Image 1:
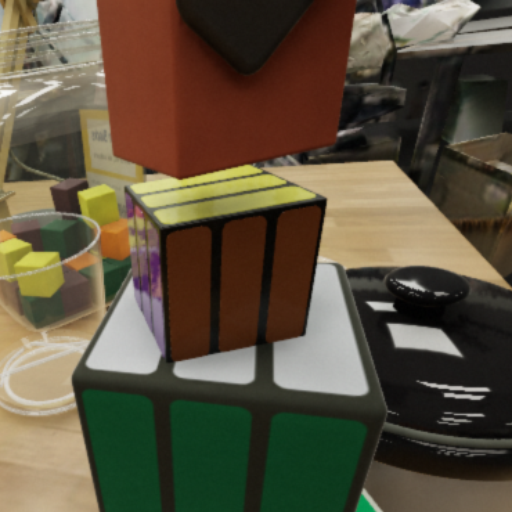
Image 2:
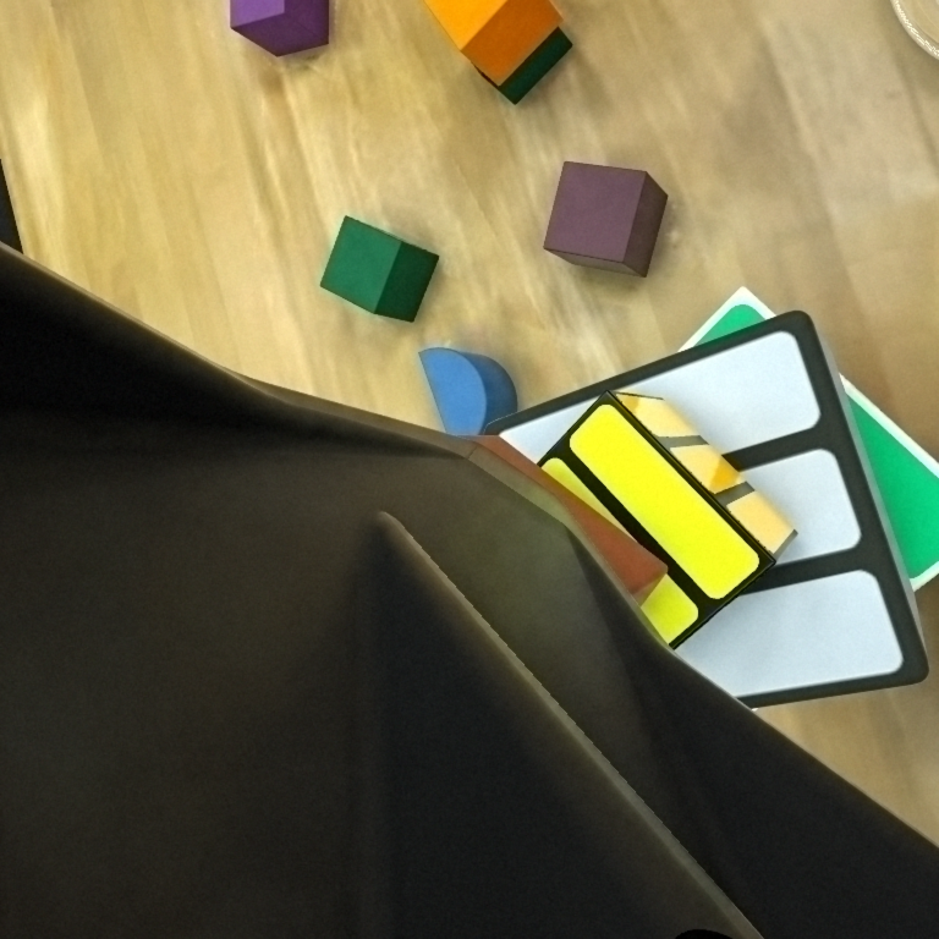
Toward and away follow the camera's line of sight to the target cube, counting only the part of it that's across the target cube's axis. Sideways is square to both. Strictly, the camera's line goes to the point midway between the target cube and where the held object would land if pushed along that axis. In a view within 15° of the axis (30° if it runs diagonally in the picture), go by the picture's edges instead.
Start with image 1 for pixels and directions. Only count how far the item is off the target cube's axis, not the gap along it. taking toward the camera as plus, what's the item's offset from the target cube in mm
+8.2 mm

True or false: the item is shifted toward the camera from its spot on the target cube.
True

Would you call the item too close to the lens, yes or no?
Yes
